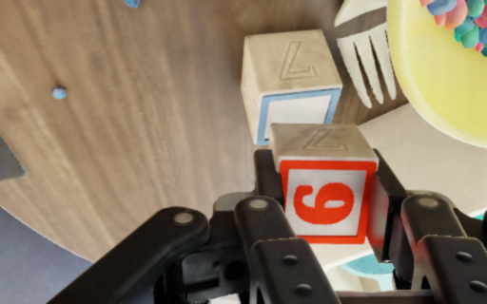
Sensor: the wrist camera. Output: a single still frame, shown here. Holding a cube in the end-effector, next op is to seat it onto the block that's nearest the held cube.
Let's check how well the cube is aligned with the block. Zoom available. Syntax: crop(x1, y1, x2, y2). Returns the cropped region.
crop(180, 40, 430, 290)
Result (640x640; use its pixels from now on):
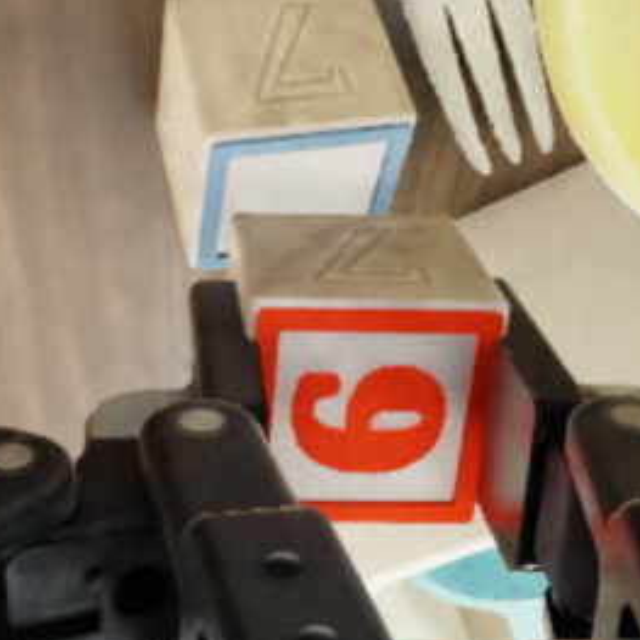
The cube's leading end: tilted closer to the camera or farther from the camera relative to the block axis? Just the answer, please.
farther
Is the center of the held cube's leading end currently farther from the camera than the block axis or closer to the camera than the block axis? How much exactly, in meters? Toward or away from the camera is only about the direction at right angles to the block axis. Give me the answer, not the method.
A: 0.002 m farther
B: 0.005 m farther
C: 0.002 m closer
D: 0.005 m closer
B
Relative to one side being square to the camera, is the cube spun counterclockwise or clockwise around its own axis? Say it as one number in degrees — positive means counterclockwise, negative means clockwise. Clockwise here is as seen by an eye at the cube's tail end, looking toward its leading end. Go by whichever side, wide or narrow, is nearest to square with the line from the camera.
-22
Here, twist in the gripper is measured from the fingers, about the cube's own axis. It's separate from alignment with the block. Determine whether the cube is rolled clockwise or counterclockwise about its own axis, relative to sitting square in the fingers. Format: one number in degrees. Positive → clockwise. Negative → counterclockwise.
2
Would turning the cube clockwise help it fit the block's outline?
No.
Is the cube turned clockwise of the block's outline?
Yes.
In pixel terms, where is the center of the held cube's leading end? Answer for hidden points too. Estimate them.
[332, 313]
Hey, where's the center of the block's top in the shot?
[299, 203]
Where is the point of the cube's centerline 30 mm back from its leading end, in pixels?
[370, 420]
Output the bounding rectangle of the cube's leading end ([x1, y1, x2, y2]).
[218, 209, 453, 410]
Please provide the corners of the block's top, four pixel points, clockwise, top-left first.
[211, 147], [416, 125], [375, 250], [194, 273]
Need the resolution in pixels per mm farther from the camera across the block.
4.0
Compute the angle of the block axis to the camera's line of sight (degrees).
55°
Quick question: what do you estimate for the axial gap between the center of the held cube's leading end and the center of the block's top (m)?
0.016 m
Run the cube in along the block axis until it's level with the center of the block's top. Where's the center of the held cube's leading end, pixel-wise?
[303, 222]
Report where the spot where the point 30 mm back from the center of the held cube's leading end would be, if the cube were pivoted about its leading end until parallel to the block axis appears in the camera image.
[394, 509]
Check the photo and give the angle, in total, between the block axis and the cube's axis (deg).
34°
